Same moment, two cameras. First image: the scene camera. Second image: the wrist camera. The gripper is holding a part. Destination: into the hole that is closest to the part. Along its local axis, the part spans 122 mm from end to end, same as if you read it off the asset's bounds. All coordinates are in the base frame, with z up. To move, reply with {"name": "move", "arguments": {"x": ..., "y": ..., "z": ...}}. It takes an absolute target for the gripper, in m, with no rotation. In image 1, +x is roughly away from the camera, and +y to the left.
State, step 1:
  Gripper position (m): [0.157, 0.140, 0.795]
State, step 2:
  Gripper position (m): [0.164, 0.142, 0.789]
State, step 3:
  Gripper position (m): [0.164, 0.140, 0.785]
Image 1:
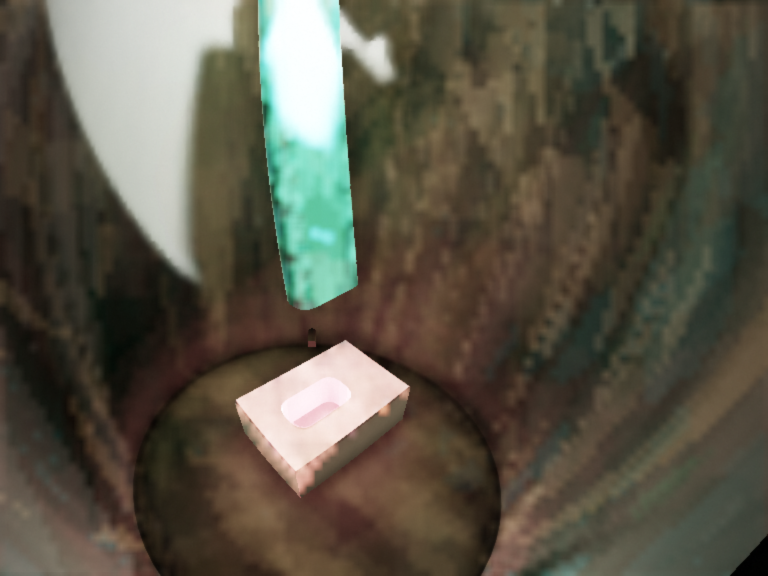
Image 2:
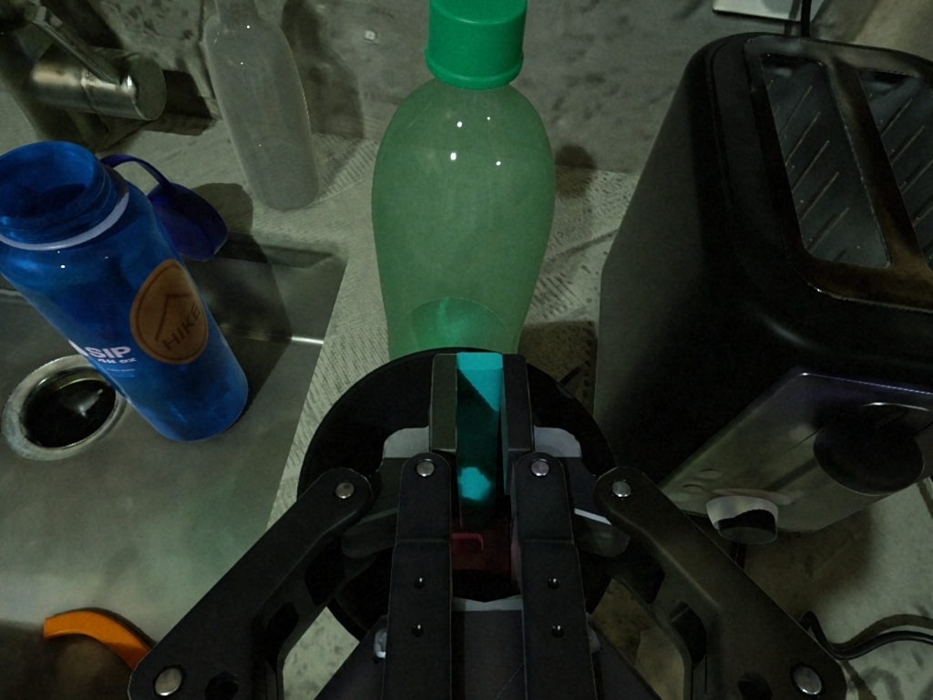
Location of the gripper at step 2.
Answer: [0.164, 0.142, 0.789]
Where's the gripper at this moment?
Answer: [0.164, 0.140, 0.785]
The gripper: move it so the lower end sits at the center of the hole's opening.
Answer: {"name": "move", "arguments": {"x": 0.159, "y": 0.142, "z": 0.756}}
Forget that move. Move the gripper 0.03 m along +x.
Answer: {"name": "move", "arguments": {"x": 0.194, "y": 0.140, "z": 0.785}}
